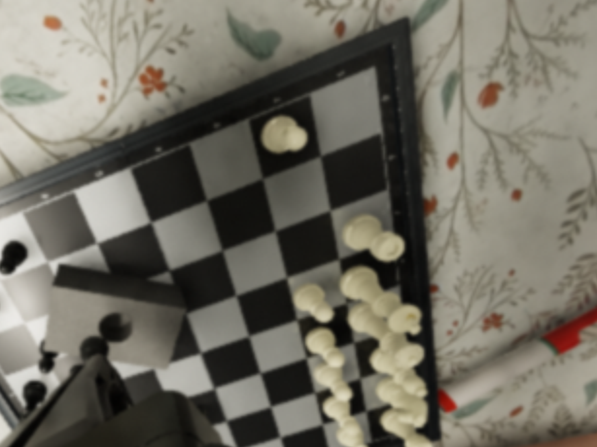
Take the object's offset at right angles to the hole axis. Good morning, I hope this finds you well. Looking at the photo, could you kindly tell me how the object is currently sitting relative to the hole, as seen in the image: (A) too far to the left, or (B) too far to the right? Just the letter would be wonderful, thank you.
A
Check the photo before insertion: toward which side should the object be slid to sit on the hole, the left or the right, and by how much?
The right, 9.2 mm
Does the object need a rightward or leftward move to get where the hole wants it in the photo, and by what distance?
Rightward, 9.2 mm
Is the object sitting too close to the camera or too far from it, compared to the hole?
Too close
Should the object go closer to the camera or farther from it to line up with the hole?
Farther
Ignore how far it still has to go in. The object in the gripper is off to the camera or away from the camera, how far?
To the camera, 3.4 mm.
